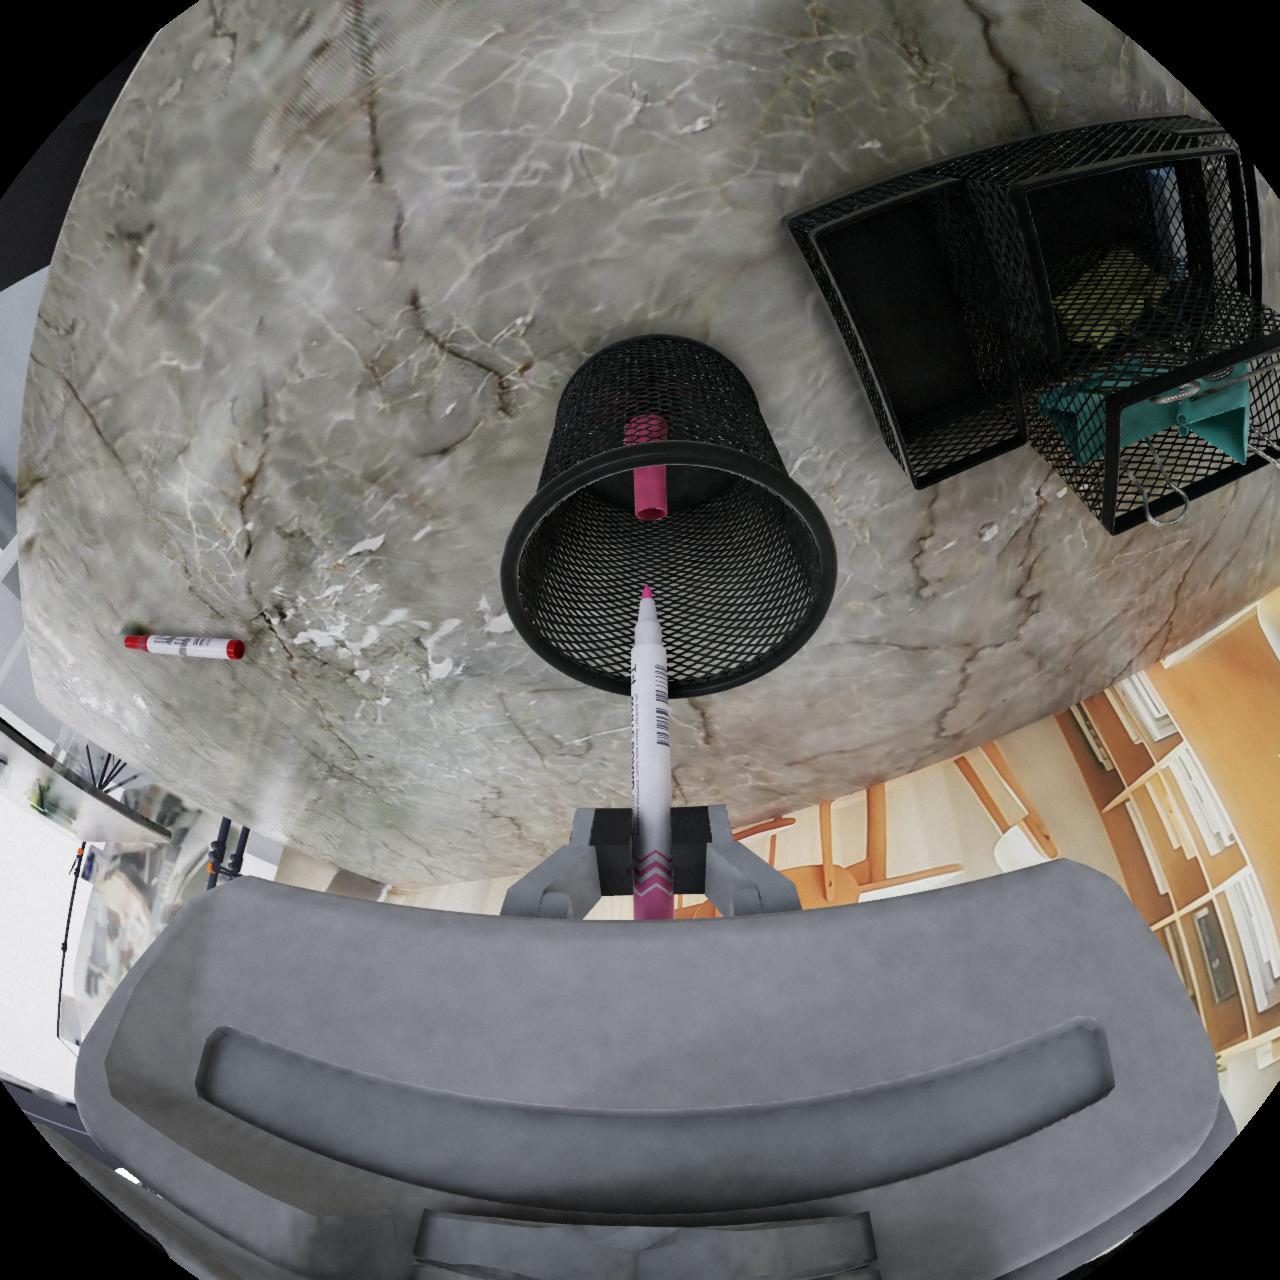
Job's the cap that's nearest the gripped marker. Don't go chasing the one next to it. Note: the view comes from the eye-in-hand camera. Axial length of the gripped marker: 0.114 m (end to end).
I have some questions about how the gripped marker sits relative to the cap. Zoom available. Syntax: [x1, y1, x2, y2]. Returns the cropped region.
[530, 450, 790, 710]
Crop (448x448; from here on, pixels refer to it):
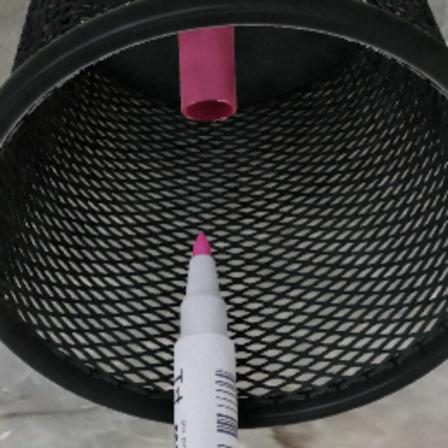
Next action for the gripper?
Swing the gripped marker's rear end 17.1 degrees away from the camera, pivoting on its leading end. Move the gripped marker 2 mm right and 5 mm toward the camera. Then slide it straight in.
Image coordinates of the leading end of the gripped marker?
(201, 233)
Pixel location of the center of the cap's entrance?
(209, 110)
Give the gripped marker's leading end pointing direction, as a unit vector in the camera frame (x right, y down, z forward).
[-0.01, -0.88, 0.47]
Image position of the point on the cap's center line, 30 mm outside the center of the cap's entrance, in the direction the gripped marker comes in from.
(214, 259)
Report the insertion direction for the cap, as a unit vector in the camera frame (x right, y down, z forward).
[-0.03, -0.98, 0.19]
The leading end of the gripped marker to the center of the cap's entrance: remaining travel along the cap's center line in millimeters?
23 mm
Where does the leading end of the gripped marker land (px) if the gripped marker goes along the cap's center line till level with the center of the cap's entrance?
(197, 121)
